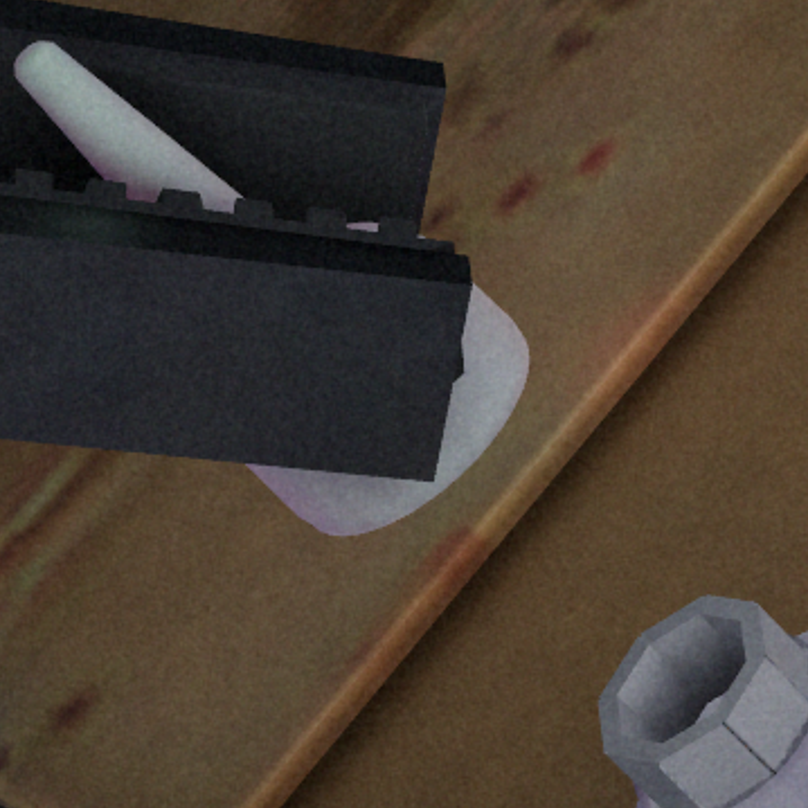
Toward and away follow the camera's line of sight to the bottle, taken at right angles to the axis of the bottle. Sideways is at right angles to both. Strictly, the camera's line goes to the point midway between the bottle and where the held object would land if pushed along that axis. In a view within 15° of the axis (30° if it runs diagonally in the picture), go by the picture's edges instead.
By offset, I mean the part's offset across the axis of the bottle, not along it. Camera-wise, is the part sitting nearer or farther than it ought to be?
farther

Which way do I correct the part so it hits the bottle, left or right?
right

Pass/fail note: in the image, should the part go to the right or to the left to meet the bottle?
To the right

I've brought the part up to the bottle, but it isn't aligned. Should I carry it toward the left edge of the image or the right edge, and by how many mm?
The right edge, 1 mm
